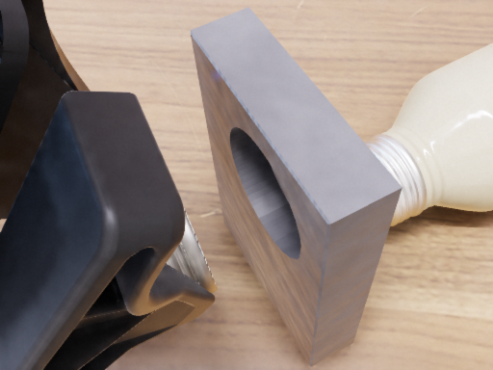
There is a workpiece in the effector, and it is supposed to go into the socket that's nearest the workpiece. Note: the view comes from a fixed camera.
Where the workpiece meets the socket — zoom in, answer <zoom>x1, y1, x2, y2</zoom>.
<zoom>130, 110, 370, 350</zoom>
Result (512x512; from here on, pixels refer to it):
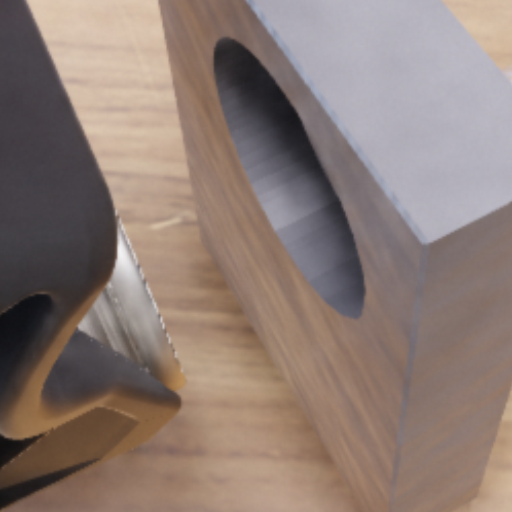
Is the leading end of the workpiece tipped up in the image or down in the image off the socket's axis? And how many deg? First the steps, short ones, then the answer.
Leading end at (135, 258)
10 mm back along its center line: (71, 285)
If it were straight, that would be at (72, 288)
The difference has a component of 3.5 px up in the image
At about 6.94 px/mm, that's 3.5 / 6.94 = 0.5 mm
Its rear end leans asin(0.5 / 10) = 3° that way, so its leading end points down in the image
Final answer: 3° down
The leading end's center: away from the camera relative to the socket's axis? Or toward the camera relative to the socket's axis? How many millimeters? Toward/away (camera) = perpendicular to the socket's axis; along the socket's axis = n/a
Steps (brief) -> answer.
Leading end at (135, 258), socket at (285, 179)
Gap along the axis ≈ 23.3 mm
Pushed straight in, it lands at (275, 190)
Its miss has a component of 13.0 px away from the camera
Scale that way ≈ 1.6 px/mm
Offset = 13.0 / 1.6 = 8.1 mm
Final answer: 8.1 mm away
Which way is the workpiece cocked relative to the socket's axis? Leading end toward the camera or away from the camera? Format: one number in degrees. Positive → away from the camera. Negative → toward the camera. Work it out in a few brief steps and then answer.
If it were straight, the workpiece would be seen about 84° from end-on
It's seen about 90° from end-on
Its rear end leans 90 - 84 = 6° away from the camera, so its leading end points toward the camera
Final answer: -6
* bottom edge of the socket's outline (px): (353, 319)
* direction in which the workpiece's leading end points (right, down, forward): [0.92, -0.38, 0.11]
